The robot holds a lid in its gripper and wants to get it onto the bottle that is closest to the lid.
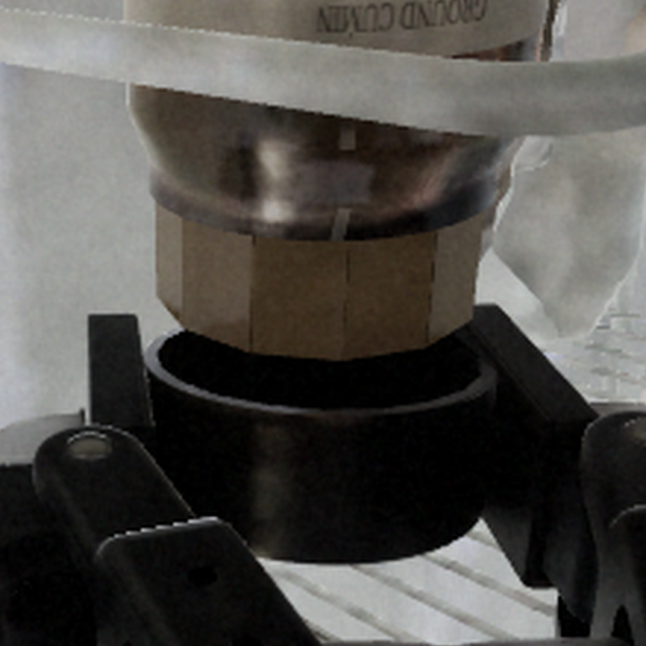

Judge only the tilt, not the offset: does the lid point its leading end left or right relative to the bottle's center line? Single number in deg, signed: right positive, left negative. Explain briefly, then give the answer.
Leading end at [314, 356]
10 mm back along its center line: [311, 429]
If it were straight, that would be at [310, 424]
The difference has a component of 0.5 px right
At about 7.85 px/mm, that's 0.5 / 7.85 = 0.1 mm
Its tail end leans asin(0.1 / 10) = 1° that way, so its leading end points left
Answer: -1
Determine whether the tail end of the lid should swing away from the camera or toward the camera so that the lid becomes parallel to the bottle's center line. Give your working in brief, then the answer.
Leading end at [314, 356]
10 mm back along its center line: [311, 429]
If it were straight, that would be at [310, 424]
The difference has a component of 5.6 px toward the camera
At about 3.73 px/mm, that's 5.6 / 3.73 = 1.5 mm
Its tail end leans asin(1.5 / 10) = 9° that way, so its leading end points away from the camera
Answer: away
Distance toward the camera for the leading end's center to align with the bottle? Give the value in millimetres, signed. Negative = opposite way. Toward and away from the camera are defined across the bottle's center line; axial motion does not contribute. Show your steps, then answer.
Leading end at [314, 356], bottle at [312, 292]
Gap along the axis ≈ 8.8 mm
Pushed straight on, it lands at [316, 292]
Its miss has a component of 0.1 px toward the camera
Scale that way ≈ 3.1 px/mm
Offset = 0.1 / 3.1 = 0.0 mm
Answer: 0.0
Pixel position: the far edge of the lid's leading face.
[315, 310]
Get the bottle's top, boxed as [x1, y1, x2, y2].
[160, 239, 473, 359]
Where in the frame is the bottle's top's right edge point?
[476, 298]
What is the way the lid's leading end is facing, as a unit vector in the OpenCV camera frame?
[-0.03, -0.96, -0.27]
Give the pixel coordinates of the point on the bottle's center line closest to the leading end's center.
[309, 355]
